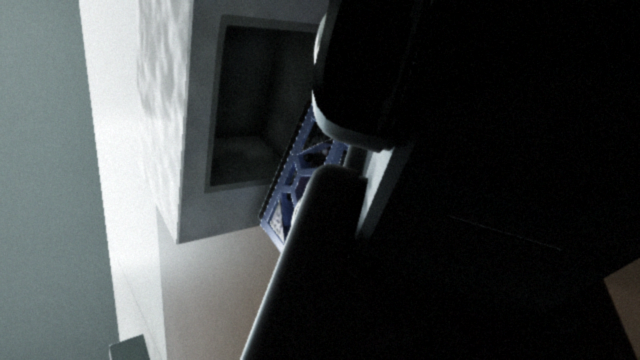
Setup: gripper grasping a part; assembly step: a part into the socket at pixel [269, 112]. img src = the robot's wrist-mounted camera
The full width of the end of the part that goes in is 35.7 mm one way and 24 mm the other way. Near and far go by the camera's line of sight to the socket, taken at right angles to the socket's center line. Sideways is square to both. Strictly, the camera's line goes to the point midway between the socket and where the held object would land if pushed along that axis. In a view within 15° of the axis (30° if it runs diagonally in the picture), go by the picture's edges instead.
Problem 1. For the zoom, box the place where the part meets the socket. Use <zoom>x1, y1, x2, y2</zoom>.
<zoom>130, 0, 470, 340</zoom>
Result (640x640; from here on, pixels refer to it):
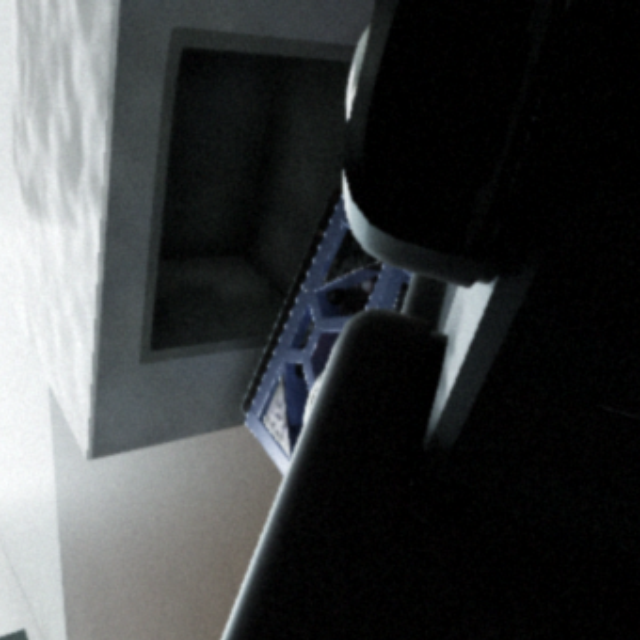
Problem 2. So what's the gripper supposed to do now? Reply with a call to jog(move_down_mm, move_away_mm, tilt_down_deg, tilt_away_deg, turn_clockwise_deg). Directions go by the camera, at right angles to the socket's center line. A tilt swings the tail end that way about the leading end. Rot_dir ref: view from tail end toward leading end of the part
jog(-2.5, -21.3, 0, 0, -13)
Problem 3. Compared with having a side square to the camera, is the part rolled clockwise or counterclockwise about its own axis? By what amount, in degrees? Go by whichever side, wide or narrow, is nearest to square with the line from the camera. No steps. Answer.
26° counterclockwise
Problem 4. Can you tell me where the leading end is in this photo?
(342, 309)
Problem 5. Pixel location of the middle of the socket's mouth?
(262, 211)
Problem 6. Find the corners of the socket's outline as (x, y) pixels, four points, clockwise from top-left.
(180, 36), (381, 65), (316, 328), (147, 352)
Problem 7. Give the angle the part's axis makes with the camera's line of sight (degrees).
48
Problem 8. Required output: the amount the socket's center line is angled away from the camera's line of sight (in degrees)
38
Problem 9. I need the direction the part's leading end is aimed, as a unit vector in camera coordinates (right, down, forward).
[-0.57, -0.53, 0.63]
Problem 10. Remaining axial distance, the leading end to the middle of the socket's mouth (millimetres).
1 mm
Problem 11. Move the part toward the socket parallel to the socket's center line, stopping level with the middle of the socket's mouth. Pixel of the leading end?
(338, 305)
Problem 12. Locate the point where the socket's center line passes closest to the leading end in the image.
(266, 215)
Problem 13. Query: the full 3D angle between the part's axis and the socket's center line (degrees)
0
